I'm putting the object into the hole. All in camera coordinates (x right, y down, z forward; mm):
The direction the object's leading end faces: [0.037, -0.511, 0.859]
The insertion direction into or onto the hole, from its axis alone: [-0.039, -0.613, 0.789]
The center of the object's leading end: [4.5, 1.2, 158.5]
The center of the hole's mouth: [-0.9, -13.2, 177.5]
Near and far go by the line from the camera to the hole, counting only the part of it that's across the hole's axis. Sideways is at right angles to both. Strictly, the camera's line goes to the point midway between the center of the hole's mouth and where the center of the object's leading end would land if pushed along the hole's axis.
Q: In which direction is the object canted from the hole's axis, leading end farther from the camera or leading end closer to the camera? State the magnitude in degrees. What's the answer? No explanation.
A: Farther, 7°
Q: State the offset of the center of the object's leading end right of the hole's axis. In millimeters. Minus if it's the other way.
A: 4.5
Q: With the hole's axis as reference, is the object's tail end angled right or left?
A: Left
